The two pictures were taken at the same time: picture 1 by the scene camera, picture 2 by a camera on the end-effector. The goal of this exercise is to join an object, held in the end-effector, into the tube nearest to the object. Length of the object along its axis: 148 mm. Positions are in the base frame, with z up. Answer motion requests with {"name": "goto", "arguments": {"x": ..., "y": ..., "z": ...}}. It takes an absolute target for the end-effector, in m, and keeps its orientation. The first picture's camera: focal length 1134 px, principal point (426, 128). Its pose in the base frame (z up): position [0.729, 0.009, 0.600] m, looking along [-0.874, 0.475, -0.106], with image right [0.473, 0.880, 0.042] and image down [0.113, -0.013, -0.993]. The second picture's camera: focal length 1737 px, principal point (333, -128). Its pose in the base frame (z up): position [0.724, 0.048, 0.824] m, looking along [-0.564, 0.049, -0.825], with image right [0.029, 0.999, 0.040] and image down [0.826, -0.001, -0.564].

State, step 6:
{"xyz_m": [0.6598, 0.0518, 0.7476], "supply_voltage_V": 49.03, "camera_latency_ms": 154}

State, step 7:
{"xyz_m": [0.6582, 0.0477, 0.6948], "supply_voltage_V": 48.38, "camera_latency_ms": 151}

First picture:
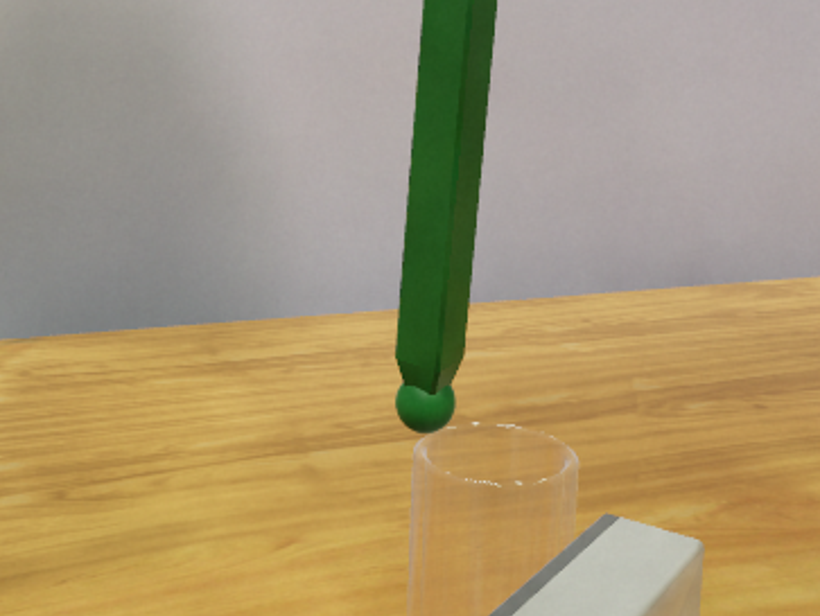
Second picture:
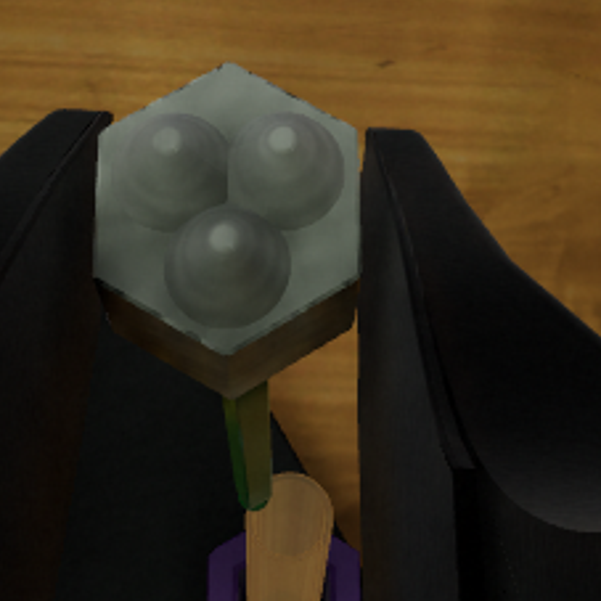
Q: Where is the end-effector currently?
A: [0.6582, 0.0477, 0.6948]
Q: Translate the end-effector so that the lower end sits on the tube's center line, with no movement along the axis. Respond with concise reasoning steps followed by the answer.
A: Now at [0.6582, 0.0477, 0.6948]
Move by [0.0025, 0.0050, 0.0000]
x: 0.6582 + 0.0025 = 0.6607
y: 0.0477 + 0.0050 = 0.0527
z: 0.6948 + 0.0000 = 0.6948
=> {"name": "goto", "arguments": {"x": 0.6607, "y": 0.0527, "z": 0.6948}}
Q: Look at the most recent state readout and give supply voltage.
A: 48.38 V
